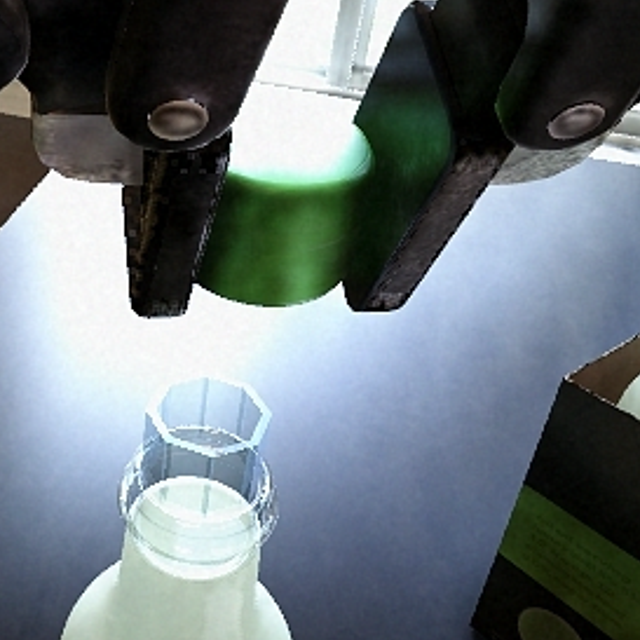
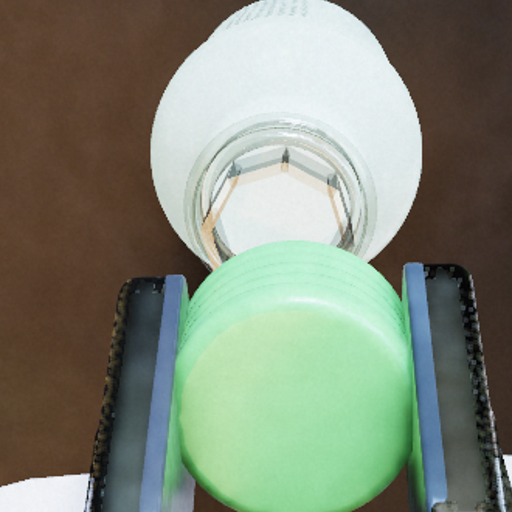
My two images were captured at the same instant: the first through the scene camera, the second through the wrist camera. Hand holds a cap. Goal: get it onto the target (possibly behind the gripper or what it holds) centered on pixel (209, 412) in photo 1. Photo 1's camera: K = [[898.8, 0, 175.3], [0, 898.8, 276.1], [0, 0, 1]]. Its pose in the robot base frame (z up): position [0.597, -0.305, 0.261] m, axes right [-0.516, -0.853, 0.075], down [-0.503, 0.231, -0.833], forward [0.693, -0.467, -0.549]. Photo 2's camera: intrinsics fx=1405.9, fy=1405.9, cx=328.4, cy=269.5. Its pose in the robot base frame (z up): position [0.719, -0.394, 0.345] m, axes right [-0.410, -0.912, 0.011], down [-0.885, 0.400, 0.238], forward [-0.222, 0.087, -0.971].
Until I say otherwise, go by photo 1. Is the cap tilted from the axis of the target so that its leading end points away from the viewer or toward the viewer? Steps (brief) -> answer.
If it were straight, the cap would be seen about 59° from end-on
It's seen about 54° from end-on
Its rear end leans 59 - 54 = 5° toward the viewer, so its leading end points away from the viewer
Final answer: Away

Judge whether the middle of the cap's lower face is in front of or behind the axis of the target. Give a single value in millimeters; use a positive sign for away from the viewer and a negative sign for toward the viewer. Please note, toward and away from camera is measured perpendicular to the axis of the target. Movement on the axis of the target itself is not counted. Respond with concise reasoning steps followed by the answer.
Photo 1: leading end at [258, 249], target at [209, 412]
Photo 2: leading end at [296, 346], target at [277, 238]
Let g be the gap along the axis, d the offset away from photo 1's camera, and s the offset to the right in photo 1
s ≈ 3.9 mm
In photo 1 it looks 22.8 mm out along the axis: 0.75 g + 0.66 d - 0.01 s = 22.8
In photo 2 it looks 11.5 mm out along the axis: 0.22 g - 0.97 d + 0.13 s = 11.5
Solving: g = 33.7 mm, d = -3.7 mm
Final answer: -3.7

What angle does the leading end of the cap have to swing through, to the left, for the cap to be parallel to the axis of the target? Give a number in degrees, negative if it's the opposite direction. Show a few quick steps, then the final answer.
Leading end at [258, 249]
10 mm back along its center line: [269, 188]
If it were straight, that would be at [267, 184]
The difference has a component of 1.8 px to the right
At about 7.67 px/mm, that's 1.8 / 7.67 = 0.2 mm
Its rear end leans asin(0.2 / 10) = 1° that way, so its leading end points to the left
Final answer: -1

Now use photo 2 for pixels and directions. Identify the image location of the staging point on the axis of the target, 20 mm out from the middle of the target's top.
[273, 275]

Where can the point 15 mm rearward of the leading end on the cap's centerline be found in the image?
[294, 404]

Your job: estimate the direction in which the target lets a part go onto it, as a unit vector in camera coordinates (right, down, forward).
[-0.01, -0.24, 0.97]

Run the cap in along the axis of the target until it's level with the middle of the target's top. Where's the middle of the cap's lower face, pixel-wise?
[298, 272]

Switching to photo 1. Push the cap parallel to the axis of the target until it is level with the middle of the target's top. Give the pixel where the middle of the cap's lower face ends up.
[231, 431]
